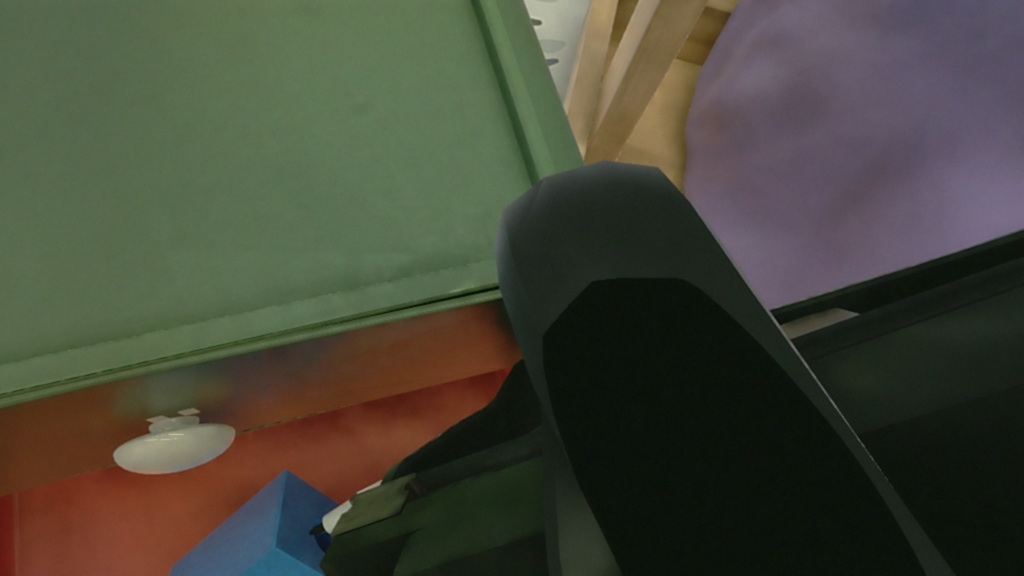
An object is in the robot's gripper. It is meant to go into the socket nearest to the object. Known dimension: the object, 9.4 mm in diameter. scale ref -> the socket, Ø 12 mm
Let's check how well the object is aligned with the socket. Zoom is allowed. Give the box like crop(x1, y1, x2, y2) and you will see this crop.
crop(220, 426, 370, 576)
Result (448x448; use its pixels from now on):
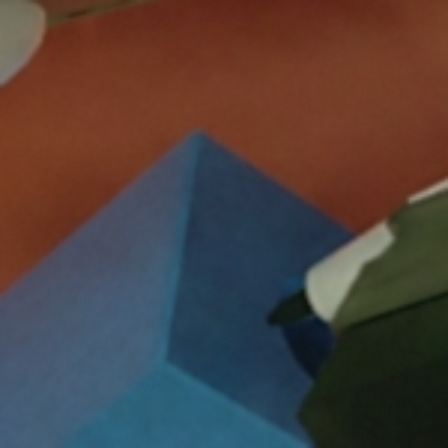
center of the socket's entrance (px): (331, 337)
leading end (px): (269, 321)
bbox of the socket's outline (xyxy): [278, 276, 382, 401]
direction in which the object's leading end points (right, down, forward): [-0.88, 0.46, 0.07]
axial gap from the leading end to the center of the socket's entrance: 2.2 mm
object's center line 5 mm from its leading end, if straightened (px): (314, 283)
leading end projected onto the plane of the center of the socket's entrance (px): (249, 337)
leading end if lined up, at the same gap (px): (350, 321)
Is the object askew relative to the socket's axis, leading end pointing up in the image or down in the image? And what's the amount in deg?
up, 13°
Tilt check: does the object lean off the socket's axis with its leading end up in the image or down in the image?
up
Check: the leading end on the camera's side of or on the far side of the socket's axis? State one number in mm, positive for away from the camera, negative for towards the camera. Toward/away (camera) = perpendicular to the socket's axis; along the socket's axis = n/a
-9.2
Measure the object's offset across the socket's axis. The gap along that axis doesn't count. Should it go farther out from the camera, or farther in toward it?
Farther out from the camera, 9.2 mm.
